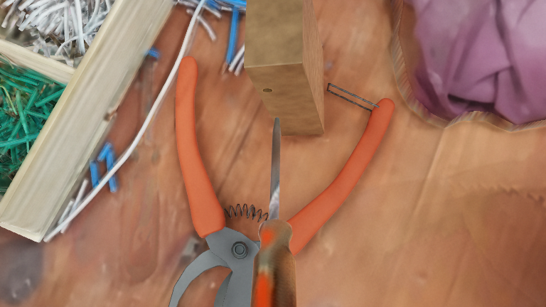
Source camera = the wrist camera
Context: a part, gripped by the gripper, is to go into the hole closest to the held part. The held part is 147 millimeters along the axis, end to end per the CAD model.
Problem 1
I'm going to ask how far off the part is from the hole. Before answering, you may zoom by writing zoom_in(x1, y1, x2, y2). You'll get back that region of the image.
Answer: zoom_in(220, 70, 330, 180)
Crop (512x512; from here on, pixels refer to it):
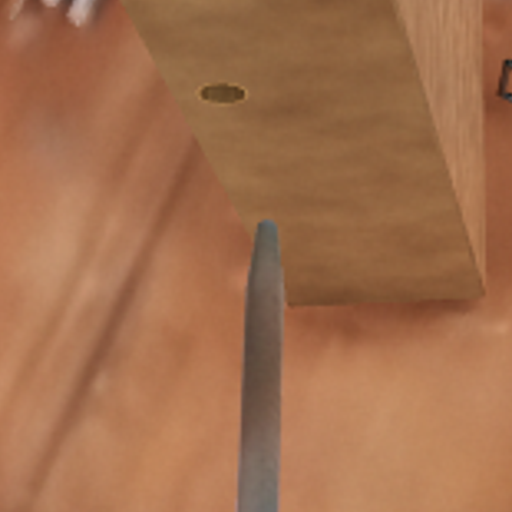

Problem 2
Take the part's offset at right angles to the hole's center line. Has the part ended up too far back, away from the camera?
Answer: Yes

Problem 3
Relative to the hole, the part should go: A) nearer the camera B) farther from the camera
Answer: A

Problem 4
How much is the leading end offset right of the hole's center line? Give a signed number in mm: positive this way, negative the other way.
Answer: 5.4

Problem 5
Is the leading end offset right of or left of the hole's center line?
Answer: Right

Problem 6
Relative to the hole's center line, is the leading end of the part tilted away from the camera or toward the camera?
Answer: Away

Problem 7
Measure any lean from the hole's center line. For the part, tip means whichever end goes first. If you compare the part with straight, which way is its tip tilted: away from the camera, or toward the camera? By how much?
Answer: Away from the camera, 24 degrees

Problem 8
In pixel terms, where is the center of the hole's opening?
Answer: (222, 93)

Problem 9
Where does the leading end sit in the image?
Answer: (267, 227)

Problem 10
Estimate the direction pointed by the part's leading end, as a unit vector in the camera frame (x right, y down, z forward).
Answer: [0.02, -0.75, 0.66]

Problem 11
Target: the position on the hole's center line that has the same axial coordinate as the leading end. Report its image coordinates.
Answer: (219, 215)

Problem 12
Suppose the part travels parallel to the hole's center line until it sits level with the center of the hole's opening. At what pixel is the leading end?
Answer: (269, 106)
